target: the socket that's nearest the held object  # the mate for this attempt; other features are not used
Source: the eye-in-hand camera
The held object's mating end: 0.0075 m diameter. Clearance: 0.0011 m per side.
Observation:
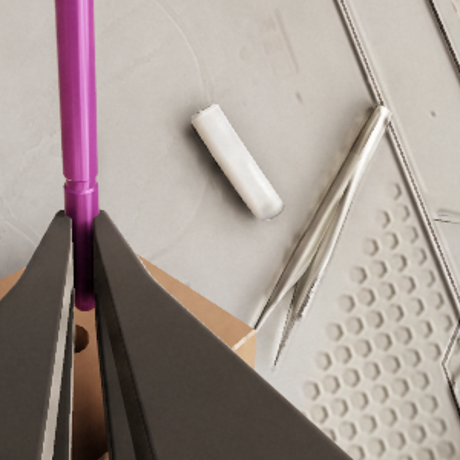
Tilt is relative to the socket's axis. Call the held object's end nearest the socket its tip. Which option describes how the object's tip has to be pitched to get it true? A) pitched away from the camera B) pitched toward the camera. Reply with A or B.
B

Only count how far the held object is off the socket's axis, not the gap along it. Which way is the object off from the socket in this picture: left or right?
right

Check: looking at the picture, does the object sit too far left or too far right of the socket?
Too far right

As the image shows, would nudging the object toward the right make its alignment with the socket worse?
Yes

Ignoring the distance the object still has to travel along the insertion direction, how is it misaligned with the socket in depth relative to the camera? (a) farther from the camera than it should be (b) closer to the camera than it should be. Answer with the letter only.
b

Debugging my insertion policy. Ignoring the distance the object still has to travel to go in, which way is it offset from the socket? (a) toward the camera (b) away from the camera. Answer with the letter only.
a

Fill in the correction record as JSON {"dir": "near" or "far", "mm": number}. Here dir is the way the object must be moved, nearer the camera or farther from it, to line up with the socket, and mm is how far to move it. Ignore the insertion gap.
{"dir": "far", "mm": 2.8}
